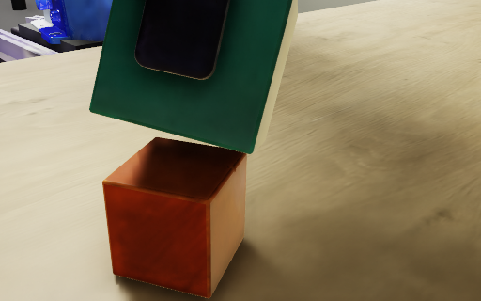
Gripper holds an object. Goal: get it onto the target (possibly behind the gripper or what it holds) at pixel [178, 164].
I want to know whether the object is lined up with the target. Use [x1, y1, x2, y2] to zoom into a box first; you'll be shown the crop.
[0, 0, 300, 300]
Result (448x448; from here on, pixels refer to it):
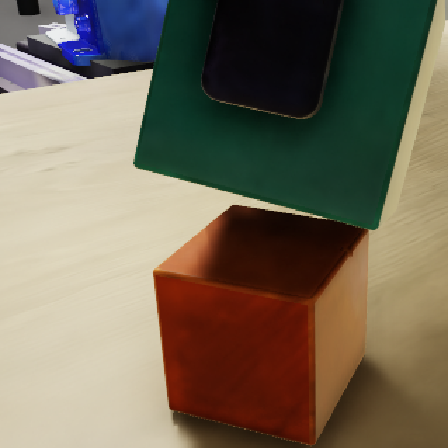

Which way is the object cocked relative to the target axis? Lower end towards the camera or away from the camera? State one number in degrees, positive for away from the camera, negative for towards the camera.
-17

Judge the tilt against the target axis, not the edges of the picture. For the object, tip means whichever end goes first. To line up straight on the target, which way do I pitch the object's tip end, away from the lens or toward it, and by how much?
Away from the lens, 17°

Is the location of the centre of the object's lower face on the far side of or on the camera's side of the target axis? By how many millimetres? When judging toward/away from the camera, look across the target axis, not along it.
0 mm

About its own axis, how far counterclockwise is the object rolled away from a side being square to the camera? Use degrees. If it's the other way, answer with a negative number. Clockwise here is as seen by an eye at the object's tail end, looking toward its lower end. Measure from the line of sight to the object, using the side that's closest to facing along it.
-12

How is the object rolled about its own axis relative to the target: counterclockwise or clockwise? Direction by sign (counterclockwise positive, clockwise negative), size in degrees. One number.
9

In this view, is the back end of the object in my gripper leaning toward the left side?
No

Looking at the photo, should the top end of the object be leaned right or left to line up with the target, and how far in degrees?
Left, 16°

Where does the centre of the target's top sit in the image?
(267, 245)

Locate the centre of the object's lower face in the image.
(281, 193)

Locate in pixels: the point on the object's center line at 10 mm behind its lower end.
(291, 150)

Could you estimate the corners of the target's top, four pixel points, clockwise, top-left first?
(148, 269), (232, 202), (370, 223), (313, 301)

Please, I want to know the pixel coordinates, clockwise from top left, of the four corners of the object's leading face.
(130, 167), (213, 164), (396, 212), (377, 232)

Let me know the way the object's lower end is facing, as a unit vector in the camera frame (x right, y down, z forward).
[-0.24, 0.96, 0.12]

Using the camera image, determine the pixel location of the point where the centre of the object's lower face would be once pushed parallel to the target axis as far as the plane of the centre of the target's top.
(283, 245)
